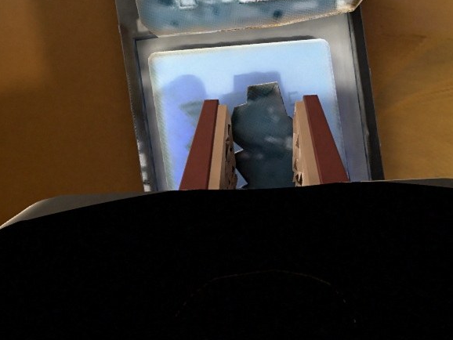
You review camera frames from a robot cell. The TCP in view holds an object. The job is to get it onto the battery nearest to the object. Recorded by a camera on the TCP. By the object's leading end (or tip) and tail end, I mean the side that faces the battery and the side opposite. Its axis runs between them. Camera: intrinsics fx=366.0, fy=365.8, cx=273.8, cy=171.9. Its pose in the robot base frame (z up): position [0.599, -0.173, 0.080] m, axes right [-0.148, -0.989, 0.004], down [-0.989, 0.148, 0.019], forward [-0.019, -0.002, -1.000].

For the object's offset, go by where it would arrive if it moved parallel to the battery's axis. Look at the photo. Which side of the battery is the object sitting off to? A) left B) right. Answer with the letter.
B
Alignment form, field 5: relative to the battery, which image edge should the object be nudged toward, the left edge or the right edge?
Left edge
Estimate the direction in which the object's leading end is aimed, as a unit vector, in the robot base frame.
[0.13, 0.01, -0.99]
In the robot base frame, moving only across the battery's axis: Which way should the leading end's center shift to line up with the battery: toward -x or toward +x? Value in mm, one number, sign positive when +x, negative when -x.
1.6
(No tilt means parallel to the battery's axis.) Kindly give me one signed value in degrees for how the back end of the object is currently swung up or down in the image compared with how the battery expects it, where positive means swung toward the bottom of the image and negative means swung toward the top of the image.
+7°
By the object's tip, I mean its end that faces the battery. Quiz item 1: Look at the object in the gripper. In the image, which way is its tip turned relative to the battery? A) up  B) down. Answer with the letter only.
A
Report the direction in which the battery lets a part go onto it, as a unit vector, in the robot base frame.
[0.00, 0.00, -1.00]
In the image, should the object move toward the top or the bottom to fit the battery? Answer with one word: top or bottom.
top
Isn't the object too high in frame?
No
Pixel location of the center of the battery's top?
[255, 167]
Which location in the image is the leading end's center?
[268, 171]
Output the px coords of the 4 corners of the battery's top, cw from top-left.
[144, 52], [328, 25], [365, 281], [184, 308]
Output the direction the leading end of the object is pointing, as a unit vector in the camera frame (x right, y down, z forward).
[-0.03, -0.15, 0.99]
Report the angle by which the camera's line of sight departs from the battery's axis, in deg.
3°
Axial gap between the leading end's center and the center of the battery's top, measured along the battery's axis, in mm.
Unclear when looking along the axis: roughly 0 to 9 mm. A look from the side would settle it.
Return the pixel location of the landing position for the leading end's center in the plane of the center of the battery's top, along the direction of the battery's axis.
[268, 171]
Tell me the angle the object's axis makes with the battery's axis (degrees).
8°
